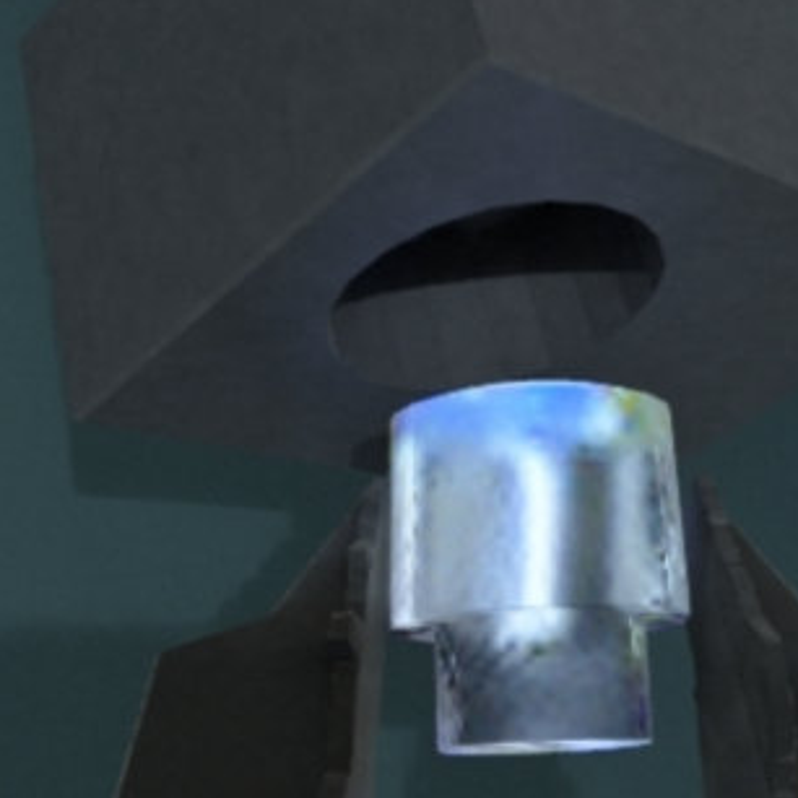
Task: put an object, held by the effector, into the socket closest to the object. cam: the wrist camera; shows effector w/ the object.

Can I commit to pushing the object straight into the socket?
No. Swing the object's rear end 12° to the right and 12° toward the viewer, pivoting on its leading end. Move the object 2.2 mm toward the viewer. Then push it straight in.
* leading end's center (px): (529, 407)
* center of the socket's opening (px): (497, 302)
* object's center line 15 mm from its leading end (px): (538, 598)
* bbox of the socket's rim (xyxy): [326, 200, 663, 390]
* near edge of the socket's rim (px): (472, 212)
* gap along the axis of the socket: 8.6 mm
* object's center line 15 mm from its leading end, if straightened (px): (578, 581)
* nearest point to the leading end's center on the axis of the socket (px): (523, 396)
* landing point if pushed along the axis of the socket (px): (503, 314)
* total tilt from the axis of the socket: 17°
